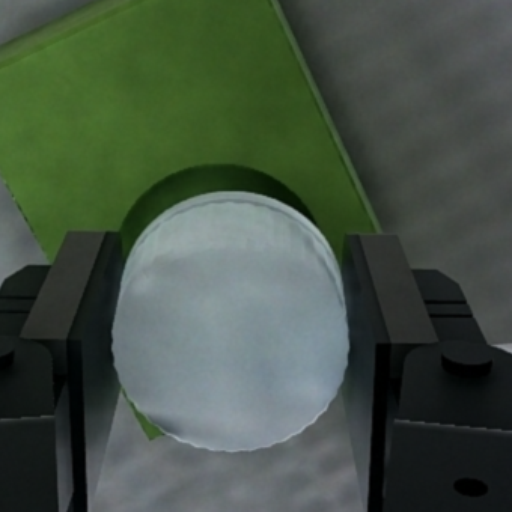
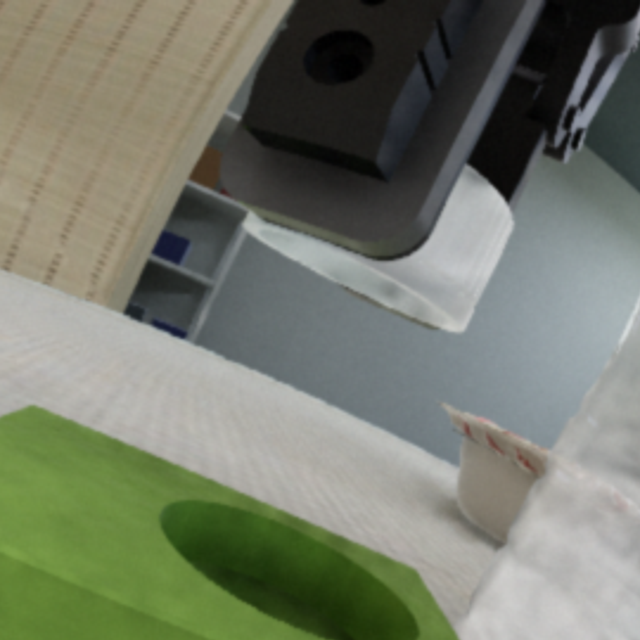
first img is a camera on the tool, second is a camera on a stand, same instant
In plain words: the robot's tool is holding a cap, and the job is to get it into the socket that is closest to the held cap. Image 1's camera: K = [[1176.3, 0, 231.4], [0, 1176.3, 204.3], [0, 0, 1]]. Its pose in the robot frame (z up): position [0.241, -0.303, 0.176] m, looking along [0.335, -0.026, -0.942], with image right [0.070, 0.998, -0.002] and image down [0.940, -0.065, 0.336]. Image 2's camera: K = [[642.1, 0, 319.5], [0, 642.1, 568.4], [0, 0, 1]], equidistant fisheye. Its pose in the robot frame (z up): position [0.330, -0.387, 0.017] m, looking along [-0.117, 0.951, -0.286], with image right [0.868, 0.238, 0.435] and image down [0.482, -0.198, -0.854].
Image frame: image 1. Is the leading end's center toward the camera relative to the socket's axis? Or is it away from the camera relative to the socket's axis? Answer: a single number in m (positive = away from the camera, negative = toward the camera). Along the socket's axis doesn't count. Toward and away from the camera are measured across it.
-0.011

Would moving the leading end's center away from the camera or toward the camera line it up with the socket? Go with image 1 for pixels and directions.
away

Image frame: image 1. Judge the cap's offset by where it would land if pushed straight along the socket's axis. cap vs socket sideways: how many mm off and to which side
2 mm, right

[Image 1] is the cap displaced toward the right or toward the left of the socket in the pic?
toward the right

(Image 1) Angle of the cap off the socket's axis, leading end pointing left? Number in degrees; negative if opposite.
-1

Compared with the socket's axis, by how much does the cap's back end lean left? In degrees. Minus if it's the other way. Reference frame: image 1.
1

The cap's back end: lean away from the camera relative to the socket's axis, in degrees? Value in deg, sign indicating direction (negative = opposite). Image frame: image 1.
1
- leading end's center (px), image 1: [231, 296]
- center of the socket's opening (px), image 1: [219, 265]
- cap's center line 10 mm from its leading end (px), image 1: [229, 329]
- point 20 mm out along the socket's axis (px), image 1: [217, 316]
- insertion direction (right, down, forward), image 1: [0.00, -0.34, 0.94]
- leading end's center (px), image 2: [352, 277]
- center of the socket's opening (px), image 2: [293, 567]
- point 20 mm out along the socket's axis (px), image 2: [364, 425]
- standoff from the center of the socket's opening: 0.036 m
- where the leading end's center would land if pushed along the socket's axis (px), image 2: [233, 526]
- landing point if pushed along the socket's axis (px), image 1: [232, 207]
